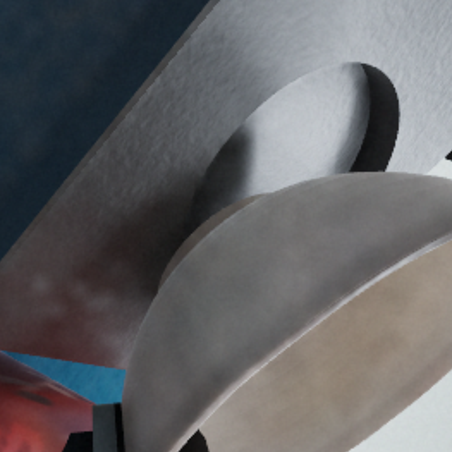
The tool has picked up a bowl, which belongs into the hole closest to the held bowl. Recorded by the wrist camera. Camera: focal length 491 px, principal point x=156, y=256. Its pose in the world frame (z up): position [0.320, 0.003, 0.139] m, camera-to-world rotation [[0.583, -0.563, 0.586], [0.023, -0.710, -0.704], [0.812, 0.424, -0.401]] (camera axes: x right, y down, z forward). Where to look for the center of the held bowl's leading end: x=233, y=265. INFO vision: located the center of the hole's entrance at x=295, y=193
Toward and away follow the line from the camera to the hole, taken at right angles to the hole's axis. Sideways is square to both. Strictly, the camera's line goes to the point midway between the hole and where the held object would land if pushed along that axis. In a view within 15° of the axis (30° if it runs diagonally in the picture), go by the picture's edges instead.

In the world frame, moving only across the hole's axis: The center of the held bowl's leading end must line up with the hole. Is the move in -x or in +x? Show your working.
Move right ≈ 28.9 mm, along [0.68, 0.63, 0.38]
Move away from the camera ≈ -1.9 mm, along [0.56, -0.78, 0.28]
x: 28.9 × 0.68 + -1.9 × 0.56 = 18.6 mm
Final answer: +x

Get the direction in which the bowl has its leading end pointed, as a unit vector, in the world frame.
[0.46, 0.03, -0.89]

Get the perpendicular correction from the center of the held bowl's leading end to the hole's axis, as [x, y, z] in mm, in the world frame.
[18.7, 19.6, 10.4]

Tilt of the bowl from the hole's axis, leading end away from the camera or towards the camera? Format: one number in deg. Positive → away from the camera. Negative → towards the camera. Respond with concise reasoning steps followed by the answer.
If it were straight, the bowl would be seen about 58° from end-on
It's seen about 59° from end-on
Its tail end leans 59 - 58 = 1° away from the camera, so its leading end points towards the camera
Final answer: -1

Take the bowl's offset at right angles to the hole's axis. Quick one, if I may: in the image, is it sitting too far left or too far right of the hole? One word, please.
left

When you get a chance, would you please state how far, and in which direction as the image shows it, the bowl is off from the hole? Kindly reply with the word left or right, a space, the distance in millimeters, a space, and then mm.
left 28.9 mm

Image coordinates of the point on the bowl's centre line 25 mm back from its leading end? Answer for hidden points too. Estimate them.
x=281, y=323

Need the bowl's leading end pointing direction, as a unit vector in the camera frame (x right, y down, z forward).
[-0.45, -0.66, 0.61]

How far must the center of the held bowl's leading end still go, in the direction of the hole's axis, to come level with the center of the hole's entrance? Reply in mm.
3.5 mm

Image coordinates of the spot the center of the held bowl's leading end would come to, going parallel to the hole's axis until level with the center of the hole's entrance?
x=227, y=258
